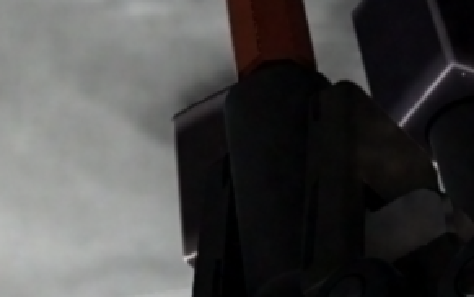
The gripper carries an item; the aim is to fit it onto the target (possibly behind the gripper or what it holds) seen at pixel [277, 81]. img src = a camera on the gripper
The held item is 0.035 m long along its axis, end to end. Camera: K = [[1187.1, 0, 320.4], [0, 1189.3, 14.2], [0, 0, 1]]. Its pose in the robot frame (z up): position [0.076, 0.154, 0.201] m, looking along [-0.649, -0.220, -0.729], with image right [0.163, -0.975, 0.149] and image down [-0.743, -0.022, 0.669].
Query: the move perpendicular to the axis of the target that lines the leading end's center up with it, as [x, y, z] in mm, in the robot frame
[2.9, 0.6, 0.0]

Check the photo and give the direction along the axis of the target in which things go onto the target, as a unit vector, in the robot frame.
[0.00, 0.00, -1.00]

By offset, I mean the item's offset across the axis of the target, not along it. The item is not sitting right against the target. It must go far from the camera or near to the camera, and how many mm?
Near to the camera, by 2.9 mm.

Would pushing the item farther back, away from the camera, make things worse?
Yes

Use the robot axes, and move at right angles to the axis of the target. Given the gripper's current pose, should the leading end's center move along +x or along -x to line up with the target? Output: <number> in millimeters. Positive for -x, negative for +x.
-2.9

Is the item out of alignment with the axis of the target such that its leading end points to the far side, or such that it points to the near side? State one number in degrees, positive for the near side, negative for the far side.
3
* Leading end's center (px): [279, 101]
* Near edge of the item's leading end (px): [273, 64]
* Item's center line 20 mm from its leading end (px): [298, 210]
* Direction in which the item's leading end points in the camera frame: [-0.15, -0.70, 0.70]
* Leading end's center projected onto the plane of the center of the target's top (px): [278, 94]
